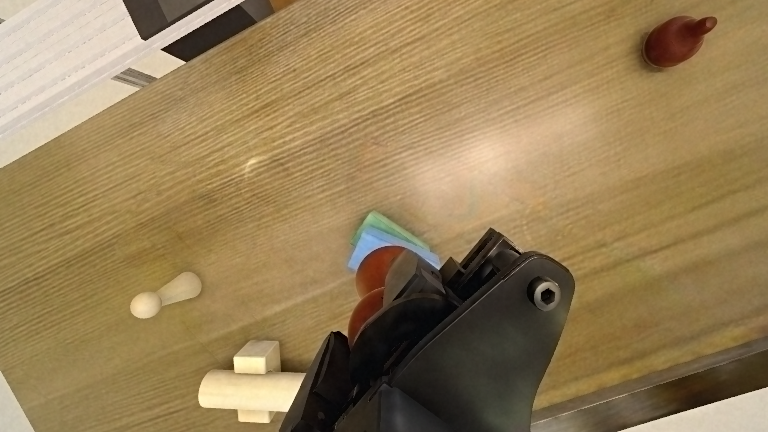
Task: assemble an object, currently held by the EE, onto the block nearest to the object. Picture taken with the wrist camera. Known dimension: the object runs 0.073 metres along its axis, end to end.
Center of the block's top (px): (393, 266)
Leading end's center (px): (392, 281)
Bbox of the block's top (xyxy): [345, 230, 441, 302]
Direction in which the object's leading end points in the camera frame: [0.03, -0.12, 0.99]
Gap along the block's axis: 52.9 mm
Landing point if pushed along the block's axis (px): (398, 257)
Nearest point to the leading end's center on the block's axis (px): (386, 293)
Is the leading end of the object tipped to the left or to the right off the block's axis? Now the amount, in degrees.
Left, 3.9°
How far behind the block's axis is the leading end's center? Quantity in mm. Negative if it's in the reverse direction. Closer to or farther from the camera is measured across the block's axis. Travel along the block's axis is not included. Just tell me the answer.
-7.2
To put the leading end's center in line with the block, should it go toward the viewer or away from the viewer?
Away
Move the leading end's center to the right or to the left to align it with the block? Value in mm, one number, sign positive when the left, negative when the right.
+2.0
